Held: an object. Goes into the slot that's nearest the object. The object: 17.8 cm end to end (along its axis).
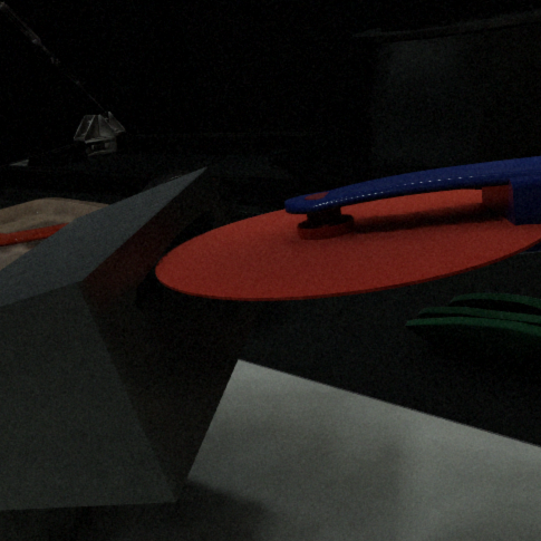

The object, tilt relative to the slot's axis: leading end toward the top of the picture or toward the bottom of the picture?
up
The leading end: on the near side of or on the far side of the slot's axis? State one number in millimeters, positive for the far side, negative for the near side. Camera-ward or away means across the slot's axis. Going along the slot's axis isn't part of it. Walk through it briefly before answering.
Leading end at (155, 268), slot at (181, 252)
Gap along the axis ≈ 1.0 mm
Pushed straight in, it lands at (151, 269)
Its miss has a component of 33.7 px to the near side
Scale that way ≈ 1.8 px/mm
Offset = 33.7 / 1.8 = 18.7 mm
=> -18.7
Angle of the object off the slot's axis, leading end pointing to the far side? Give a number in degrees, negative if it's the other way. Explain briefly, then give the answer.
If it were straight, the object would be seen about 67° from end-on
It's seen about 83° from end-on
Its rear end leans 83 - 67 = 16° to the far side, so its leading end points to the near side
=> -16
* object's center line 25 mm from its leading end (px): (294, 245)
